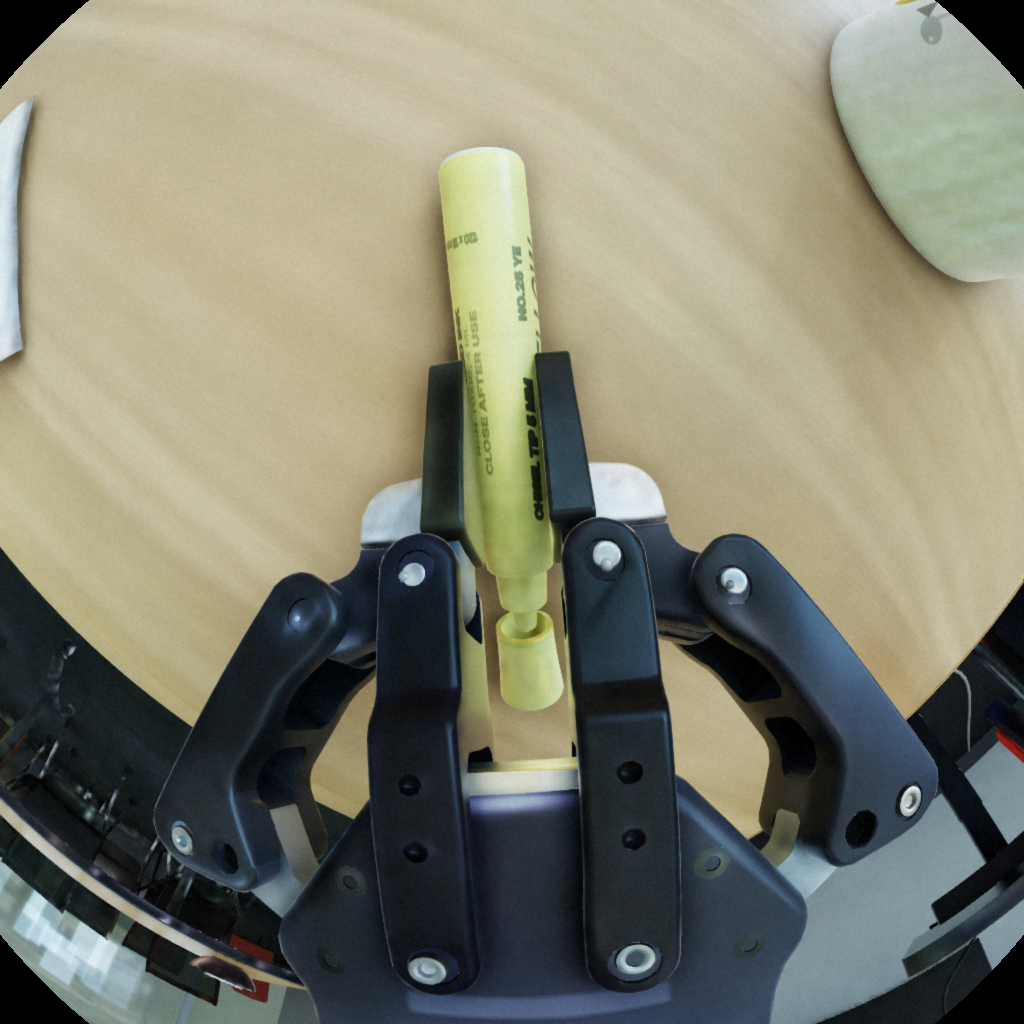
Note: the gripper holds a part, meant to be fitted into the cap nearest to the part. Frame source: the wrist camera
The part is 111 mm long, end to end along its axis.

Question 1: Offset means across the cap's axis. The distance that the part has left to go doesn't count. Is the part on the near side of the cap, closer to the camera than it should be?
Yes
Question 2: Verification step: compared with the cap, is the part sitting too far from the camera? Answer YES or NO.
NO
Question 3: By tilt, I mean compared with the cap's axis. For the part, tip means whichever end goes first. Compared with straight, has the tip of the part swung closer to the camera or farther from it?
closer
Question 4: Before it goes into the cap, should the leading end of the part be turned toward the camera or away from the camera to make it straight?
away
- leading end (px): (526, 632)
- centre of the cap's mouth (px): (524, 624)
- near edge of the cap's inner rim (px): (525, 638)
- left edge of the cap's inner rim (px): (500, 627)
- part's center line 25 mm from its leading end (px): (518, 540)
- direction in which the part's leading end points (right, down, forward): [0.09, 0.95, 0.31]
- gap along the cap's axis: 2.6 mm
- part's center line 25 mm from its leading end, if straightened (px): (515, 544)
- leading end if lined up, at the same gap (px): (523, 616)
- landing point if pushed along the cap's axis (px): (527, 640)
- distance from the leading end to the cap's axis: 6.9 mm
